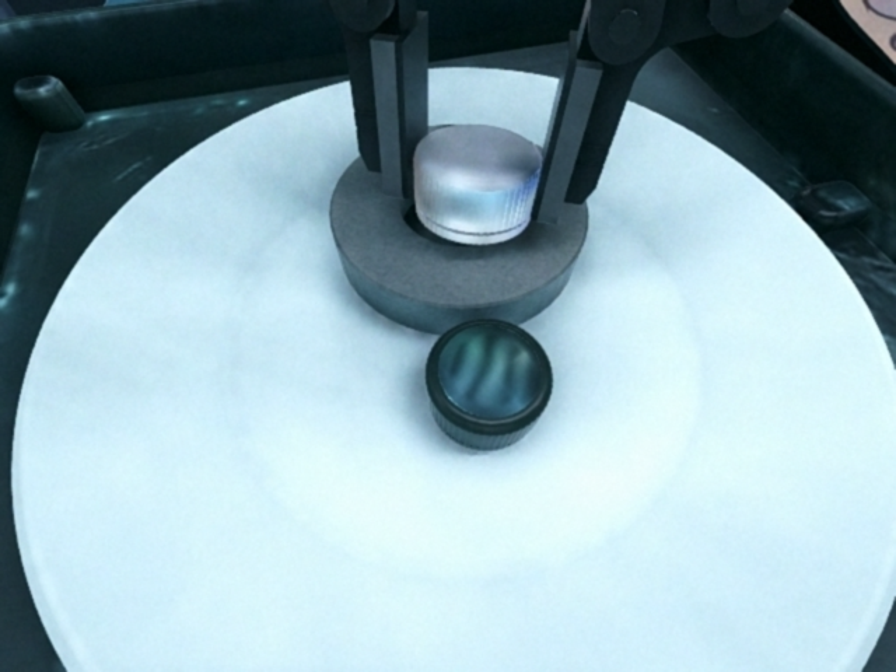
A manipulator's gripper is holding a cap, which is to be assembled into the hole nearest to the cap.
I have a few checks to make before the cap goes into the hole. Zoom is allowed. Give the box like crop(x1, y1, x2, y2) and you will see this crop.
crop(350, 30, 660, 340)
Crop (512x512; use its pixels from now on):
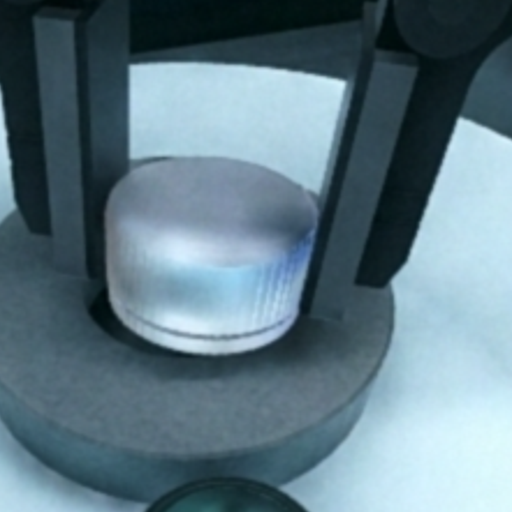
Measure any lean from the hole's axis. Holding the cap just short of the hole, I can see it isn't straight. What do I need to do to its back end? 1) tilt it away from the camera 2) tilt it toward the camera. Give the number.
2
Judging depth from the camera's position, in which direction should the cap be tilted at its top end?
Toward the camera's position
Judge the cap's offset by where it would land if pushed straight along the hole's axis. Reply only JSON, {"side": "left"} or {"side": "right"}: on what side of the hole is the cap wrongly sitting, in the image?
{"side": "right"}
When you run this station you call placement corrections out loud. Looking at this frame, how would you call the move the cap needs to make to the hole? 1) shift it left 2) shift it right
1
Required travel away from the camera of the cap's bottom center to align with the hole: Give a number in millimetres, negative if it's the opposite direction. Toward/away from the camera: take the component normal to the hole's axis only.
+6
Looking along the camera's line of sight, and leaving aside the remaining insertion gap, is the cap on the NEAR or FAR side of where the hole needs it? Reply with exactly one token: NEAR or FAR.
NEAR
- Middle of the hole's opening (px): (180, 282)
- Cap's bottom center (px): (203, 296)
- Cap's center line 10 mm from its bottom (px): (209, 242)
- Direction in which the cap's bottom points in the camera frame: [-0.05, 0.65, 0.76]
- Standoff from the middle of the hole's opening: 3 mm
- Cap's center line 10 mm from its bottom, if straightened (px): (207, 248)
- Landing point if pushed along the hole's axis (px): (202, 309)
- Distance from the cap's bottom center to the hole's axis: 8 mm
